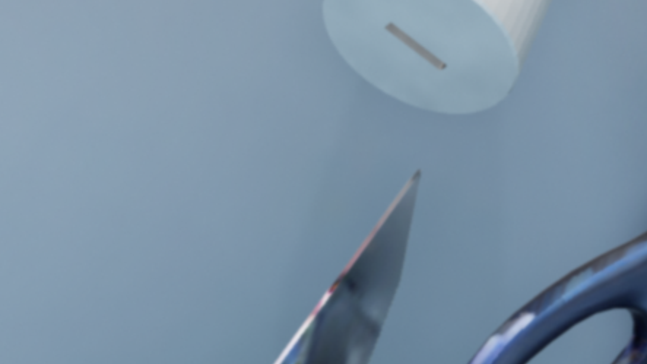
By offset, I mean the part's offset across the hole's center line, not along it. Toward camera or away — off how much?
5.2 mm away from the camera.
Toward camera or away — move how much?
5.2 mm toward the camera.
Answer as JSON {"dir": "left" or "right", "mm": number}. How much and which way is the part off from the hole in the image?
{"dir": "right", "mm": 8.7}
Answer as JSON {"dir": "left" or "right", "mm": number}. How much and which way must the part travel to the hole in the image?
{"dir": "left", "mm": 8.7}
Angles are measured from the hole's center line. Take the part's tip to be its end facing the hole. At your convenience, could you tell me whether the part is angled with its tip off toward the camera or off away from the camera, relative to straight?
Toward
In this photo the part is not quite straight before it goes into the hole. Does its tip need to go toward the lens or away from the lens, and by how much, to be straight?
Away from the lens, 4°
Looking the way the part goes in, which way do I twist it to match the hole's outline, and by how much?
Counterclockwise, 13°
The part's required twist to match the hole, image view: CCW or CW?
CCW
